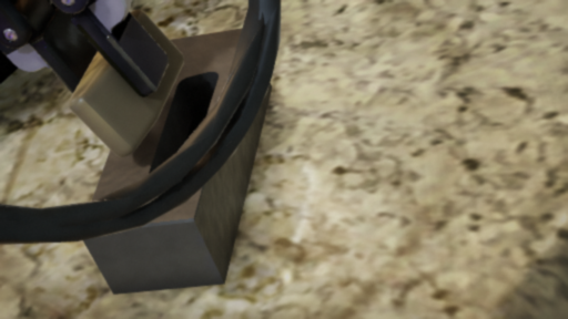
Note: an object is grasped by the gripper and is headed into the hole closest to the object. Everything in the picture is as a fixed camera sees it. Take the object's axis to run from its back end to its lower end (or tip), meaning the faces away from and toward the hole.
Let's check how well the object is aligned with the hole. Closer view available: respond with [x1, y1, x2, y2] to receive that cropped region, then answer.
[80, 10, 310, 240]
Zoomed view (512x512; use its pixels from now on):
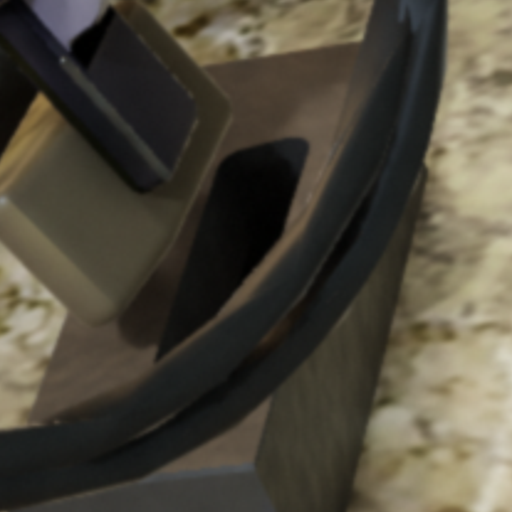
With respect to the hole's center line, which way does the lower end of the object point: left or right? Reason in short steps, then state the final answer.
Lower end at (168, 218)
10 mm back along its center line: (128, 173)
If it were straight, that would be at (146, 170)
The difference has a component of 17.7 px left
At about 6.44 px/mm, that's 17.7 / 6.44 = 2.7 mm
Its back end leans asin(2.7 / 10) = 16° that way, so its lower end points right
Final answer: right
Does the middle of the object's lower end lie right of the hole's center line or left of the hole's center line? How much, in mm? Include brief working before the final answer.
Lower end at (168, 218), hole at (234, 251)
Gap along the axis ≈ 11.1 mm
Pushed straight in, it lands at (193, 269)
Its miss has a component of 44.8 px left
Scale that way ≈ 6.26 px/mm
Offset = 44.8 / 6.26 = 7.2 mm
Final answer: 7.2 mm left
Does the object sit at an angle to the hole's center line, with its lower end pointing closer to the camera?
yes
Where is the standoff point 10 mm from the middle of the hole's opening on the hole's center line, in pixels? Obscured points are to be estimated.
(212, 204)
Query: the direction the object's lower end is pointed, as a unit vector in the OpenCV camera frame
[0.60, 0.69, 0.41]
